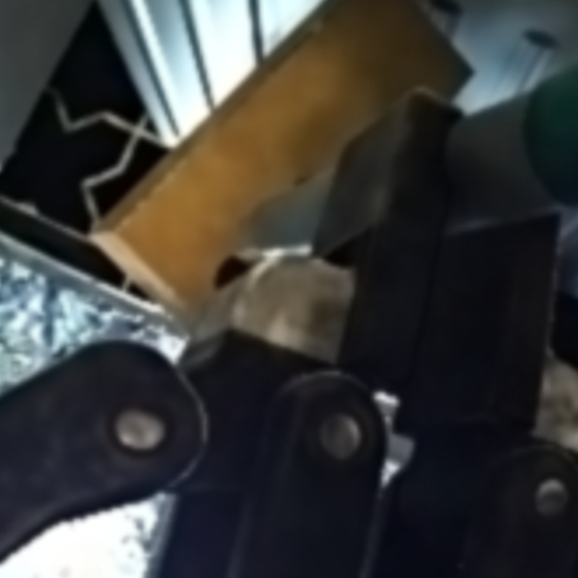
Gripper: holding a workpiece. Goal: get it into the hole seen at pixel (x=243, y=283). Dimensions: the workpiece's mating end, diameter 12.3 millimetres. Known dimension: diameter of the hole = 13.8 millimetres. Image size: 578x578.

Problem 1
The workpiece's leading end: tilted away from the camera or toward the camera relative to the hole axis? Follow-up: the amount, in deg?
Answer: Away, 1.7°
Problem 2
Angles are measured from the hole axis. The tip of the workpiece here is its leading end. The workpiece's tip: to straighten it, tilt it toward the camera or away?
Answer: Toward, by 1.7°.
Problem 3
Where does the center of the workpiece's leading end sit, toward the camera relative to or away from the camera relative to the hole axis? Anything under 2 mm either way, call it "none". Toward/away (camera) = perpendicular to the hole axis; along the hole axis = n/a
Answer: Toward
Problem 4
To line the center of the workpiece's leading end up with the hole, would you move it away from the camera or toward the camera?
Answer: Away
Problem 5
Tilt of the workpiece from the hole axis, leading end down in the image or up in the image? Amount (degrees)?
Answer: Down, 3.3°
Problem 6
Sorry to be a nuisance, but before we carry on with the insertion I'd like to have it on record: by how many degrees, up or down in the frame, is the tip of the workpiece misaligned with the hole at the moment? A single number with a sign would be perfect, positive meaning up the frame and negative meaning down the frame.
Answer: -3.3°
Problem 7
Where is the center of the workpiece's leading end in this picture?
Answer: (258, 232)
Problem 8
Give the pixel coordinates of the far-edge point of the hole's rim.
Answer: (271, 282)
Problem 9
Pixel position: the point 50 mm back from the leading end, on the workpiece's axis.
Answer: (370, 202)
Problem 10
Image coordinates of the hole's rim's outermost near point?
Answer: (214, 283)
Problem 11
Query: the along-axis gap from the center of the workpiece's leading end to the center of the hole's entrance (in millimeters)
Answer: 22 mm
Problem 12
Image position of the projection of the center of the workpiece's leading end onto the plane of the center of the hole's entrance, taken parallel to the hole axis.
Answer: (223, 235)
